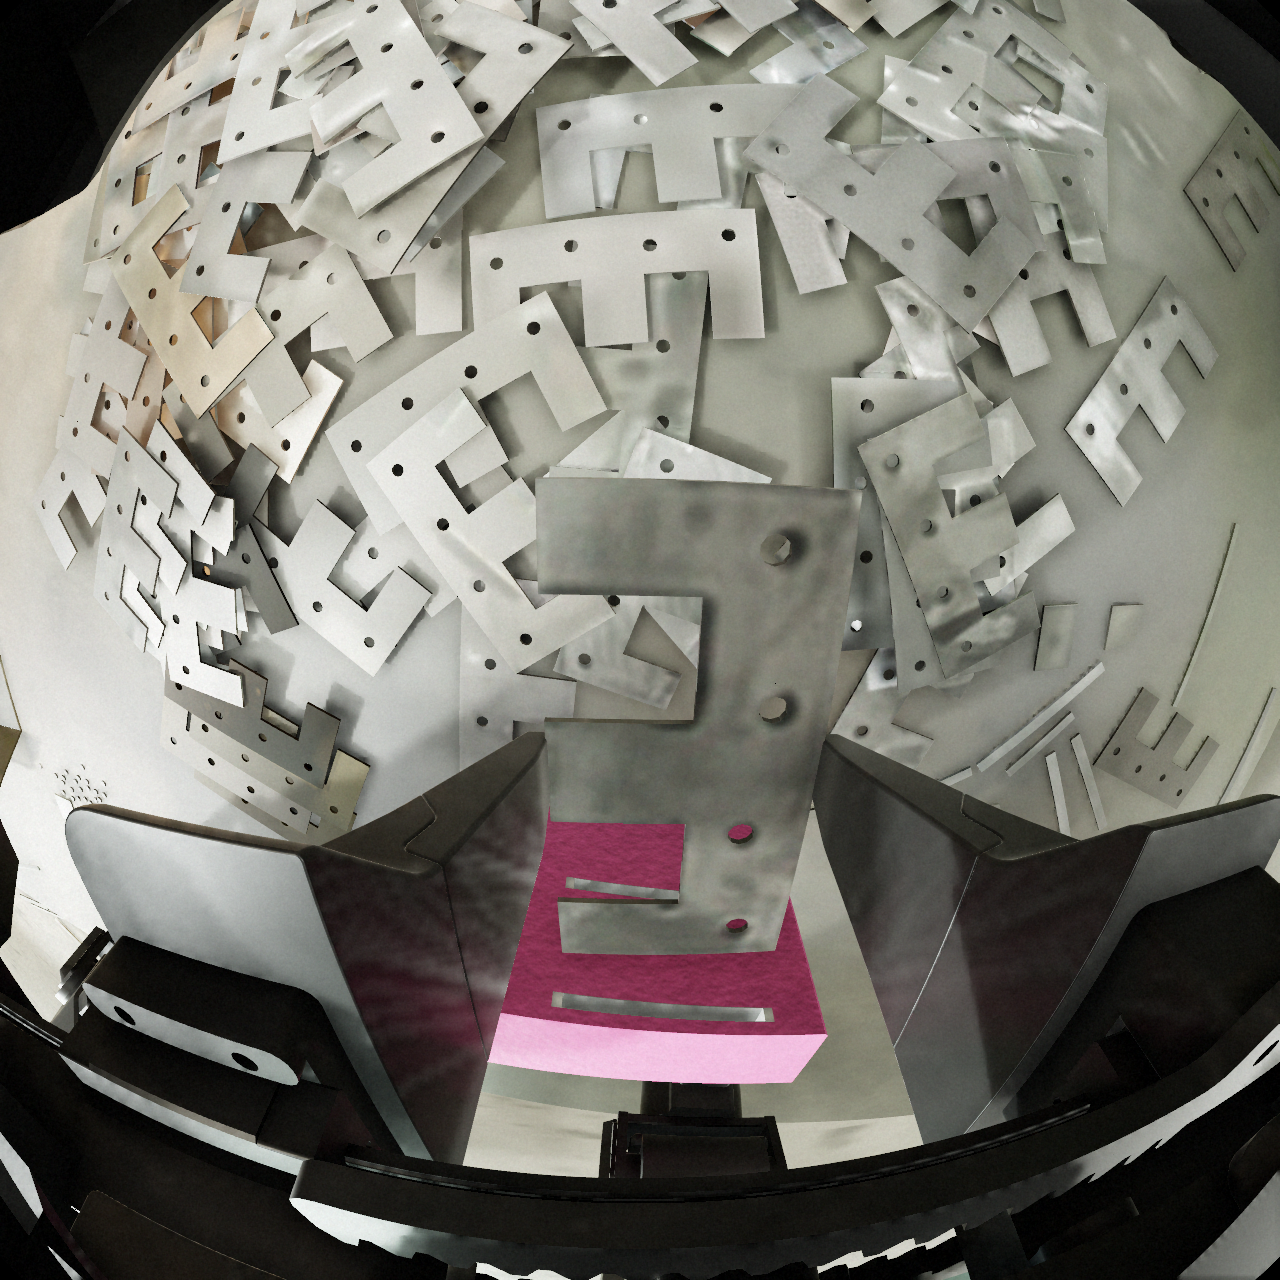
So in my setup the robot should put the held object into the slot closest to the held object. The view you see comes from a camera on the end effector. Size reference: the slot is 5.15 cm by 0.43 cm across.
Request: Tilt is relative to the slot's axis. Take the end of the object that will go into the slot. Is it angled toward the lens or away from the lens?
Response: Away from the lens
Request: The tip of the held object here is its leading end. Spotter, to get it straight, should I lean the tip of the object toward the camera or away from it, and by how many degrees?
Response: Toward the camera, 4°
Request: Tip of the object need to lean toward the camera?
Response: Yes
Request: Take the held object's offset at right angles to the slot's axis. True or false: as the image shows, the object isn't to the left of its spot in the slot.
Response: False
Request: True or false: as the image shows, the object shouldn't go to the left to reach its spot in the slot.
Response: True
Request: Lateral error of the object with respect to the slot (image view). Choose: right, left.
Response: Left
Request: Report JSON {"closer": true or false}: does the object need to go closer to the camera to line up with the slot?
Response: {"closer": true}
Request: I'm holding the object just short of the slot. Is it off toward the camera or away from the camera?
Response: It's off away from the camera.
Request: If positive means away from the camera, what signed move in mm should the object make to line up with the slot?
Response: -1.1 mm
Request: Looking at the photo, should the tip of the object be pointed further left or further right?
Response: It should be pointed further left.
